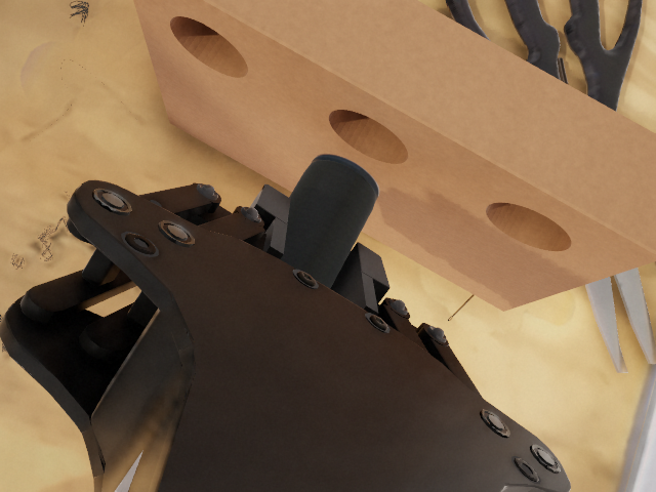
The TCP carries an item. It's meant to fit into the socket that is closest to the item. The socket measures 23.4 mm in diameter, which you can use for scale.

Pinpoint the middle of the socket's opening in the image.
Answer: (367, 137)
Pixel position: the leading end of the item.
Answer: (345, 177)
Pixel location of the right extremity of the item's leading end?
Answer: (378, 196)
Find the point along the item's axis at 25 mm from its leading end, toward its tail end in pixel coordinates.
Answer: (301, 256)
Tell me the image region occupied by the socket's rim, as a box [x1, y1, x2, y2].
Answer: [328, 109, 408, 163]
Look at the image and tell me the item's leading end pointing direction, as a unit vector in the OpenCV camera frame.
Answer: [0.45, -0.82, 0.36]
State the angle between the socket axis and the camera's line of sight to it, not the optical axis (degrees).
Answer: 68°
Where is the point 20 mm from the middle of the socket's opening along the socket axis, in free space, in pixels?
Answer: (331, 201)
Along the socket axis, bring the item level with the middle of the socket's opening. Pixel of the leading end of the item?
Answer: (367, 141)
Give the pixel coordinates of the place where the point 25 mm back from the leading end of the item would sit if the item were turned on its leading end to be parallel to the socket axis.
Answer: (298, 259)
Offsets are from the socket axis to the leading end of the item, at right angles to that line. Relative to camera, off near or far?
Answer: Far
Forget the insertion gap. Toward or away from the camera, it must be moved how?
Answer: Toward the camera
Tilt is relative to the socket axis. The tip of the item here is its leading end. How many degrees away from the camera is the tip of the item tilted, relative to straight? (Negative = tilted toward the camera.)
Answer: 8°
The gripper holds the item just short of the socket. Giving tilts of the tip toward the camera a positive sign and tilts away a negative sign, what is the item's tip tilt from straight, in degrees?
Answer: -8°
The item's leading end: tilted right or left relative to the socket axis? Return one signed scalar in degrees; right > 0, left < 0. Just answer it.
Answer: 0
